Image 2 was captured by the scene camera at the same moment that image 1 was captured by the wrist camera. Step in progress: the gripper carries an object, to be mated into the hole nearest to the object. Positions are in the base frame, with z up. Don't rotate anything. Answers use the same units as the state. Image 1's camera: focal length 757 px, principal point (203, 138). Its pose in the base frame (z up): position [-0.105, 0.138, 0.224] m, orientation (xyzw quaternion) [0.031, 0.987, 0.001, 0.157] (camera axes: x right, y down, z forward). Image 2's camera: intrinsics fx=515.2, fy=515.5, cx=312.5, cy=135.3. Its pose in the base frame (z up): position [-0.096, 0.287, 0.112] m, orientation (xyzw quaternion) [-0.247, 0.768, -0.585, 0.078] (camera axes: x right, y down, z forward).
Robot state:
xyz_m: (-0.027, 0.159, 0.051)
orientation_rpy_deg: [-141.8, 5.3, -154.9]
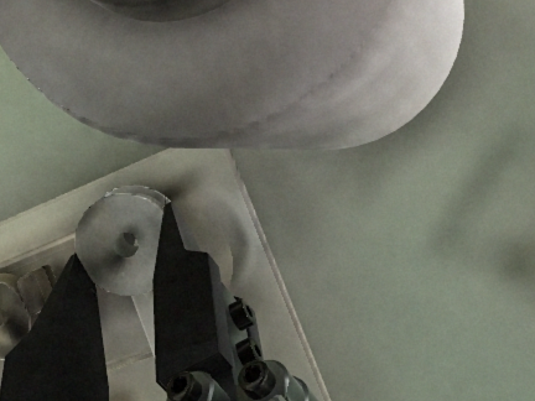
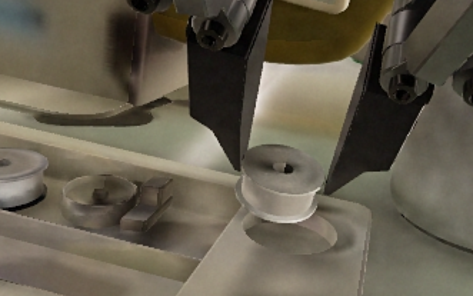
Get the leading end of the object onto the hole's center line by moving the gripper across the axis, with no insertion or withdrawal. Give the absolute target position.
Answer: (-0.038, 0.167, 0.051)

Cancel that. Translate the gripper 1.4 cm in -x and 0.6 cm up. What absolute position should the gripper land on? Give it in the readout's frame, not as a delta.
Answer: (-0.041, 0.159, 0.057)
